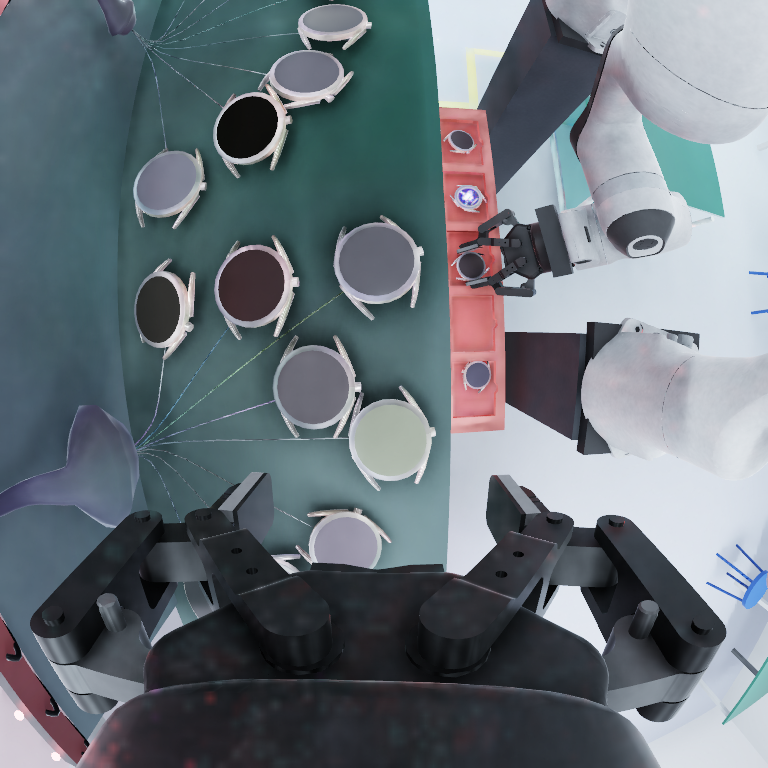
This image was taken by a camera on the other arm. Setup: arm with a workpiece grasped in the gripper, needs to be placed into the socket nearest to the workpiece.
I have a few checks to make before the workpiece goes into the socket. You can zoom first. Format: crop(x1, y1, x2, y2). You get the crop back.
crop(410, 180, 540, 310)
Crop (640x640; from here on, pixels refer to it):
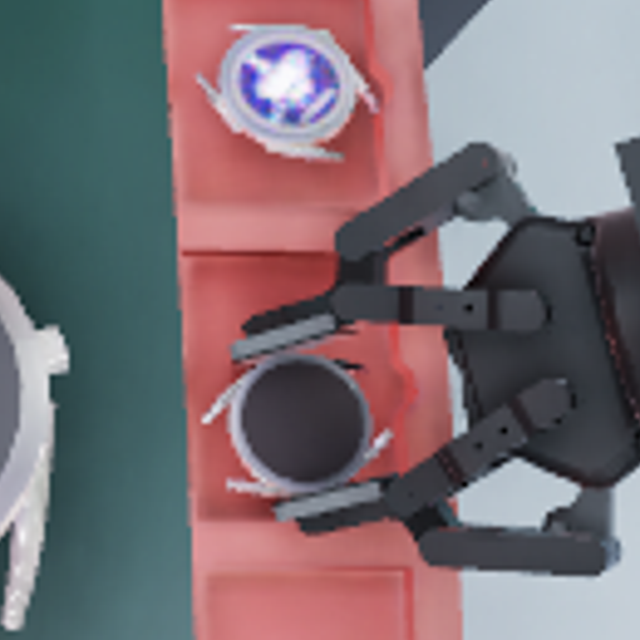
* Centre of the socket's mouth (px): (297, 383)
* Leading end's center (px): (296, 428)
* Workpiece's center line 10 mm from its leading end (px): (302, 421)
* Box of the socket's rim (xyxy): [166, 247, 422, 522]
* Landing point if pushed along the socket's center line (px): (294, 429)
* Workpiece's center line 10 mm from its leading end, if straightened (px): (304, 422)

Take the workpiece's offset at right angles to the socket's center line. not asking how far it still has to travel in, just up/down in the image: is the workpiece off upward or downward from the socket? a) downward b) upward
a

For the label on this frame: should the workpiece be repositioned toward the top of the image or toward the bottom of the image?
Top
